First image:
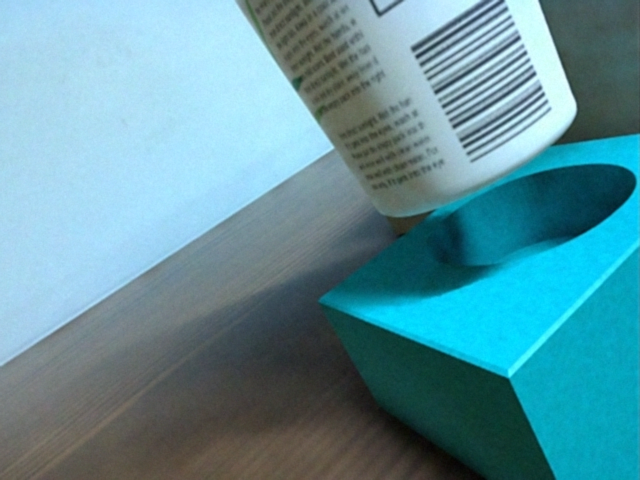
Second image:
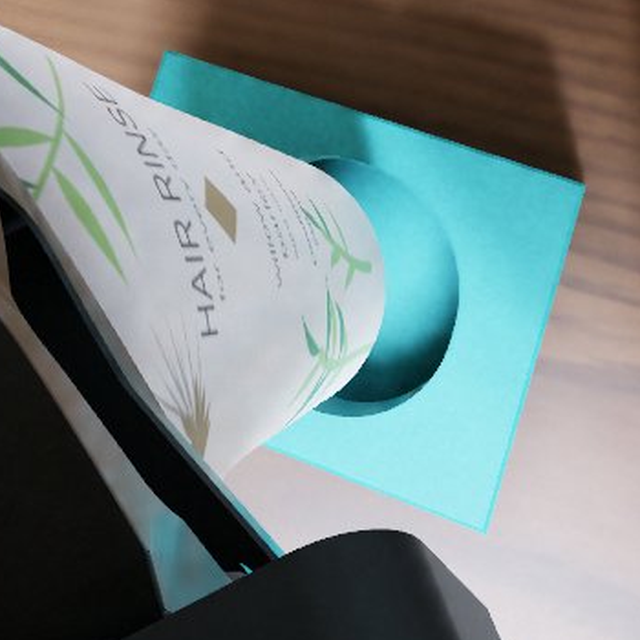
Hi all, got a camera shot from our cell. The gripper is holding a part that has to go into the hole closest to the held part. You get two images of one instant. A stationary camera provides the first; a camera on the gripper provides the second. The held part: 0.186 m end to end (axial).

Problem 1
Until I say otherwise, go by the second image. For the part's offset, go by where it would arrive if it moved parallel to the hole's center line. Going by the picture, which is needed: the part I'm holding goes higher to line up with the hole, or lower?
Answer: lower
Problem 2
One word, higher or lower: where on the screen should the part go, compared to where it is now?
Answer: lower
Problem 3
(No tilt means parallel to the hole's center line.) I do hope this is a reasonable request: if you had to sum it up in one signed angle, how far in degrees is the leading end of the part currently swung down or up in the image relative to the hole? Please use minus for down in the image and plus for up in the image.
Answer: -4°
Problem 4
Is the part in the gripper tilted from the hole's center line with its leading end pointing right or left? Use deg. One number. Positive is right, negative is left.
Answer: +2
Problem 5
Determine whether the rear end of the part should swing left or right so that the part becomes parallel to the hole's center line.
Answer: Right
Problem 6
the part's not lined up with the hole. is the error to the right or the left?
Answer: to the left
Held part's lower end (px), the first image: (469, 161)
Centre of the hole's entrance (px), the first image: (519, 211)
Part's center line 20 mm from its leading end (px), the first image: (428, 86)
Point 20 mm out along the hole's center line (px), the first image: (492, 143)
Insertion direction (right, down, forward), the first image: [0.47, 0.84, 0.28]
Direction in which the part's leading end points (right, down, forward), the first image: [0.53, 0.81, 0.25]
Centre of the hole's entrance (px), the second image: (335, 283)
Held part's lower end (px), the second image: (262, 282)
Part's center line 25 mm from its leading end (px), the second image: (230, 280)
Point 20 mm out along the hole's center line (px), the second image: (320, 289)
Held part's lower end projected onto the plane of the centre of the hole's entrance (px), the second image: (281, 277)
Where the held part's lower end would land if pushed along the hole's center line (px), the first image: (500, 234)
